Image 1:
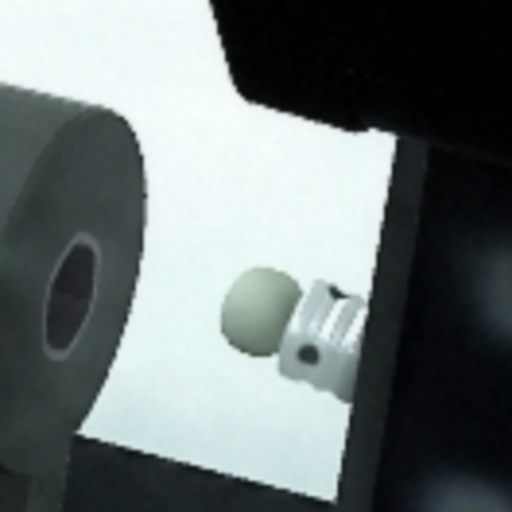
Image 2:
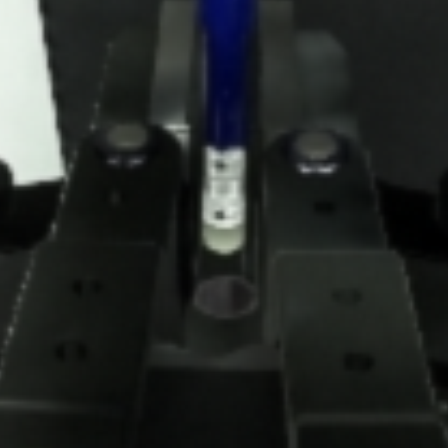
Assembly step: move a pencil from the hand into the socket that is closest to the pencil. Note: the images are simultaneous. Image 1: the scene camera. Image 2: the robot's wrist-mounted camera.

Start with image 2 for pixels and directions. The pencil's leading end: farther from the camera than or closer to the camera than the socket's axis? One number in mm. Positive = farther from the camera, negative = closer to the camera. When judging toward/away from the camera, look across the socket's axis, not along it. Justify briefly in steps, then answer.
Image 2: leading end at x=223, y=248, socket at x=226, y=296
Image 1: leading end at x=224, y=297, socket at x=71, y=297
Let g be the gap along the axis, d the offset away from image 2's camera, and s the offset to the right in image 2
s ≈ -0.3 mm
In image 2 it looks 6.7 mm out along the axis: 0.77 g + 0.64 d = 6.7
In image 1 it looks -2.8 mm across the axis (down is positive): 0.8 d + 0.6 s = -2.8
Solving: g = 11.4 mm, d = -3.3 mm
=> -3.3
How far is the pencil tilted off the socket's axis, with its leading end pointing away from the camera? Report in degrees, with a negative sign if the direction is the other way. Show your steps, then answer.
Leading end at x=223, y=248
30 mm back along its center line: x=226, y=54
If it were straight, that would be at x=221, y=66
The difference has a component of 13.9 px farther from the camera
At about 3.83 px/mm, that's 13.9 / 3.83 = 3.6 mm
Its tail end leans asin(3.6 / 30) = 7° that way, so its leading end points closer to the camera
=> -7
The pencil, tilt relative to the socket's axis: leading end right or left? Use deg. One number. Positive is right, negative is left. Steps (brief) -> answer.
Leading end at x=223, y=248
30 mm back along its center line: x=226, y=54
If it were straight, that would be at x=221, y=66
The difference has a component of 5.1 px right
At about 7.57 px/mm, that's 5.1 / 7.57 = 0.7 mm
Its tail end leans asin(0.7 / 30) = 1° that way, so its leading end points left
=> -1
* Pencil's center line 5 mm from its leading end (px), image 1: x=291, y=323
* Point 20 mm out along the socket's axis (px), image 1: x=334, y=370
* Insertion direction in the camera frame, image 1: [-0.90, -0.29, 0.32]
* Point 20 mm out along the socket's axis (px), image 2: x=225, y=186
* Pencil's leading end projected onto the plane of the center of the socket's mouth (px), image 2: x=224, y=311
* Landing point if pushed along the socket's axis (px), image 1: x=72, y=256
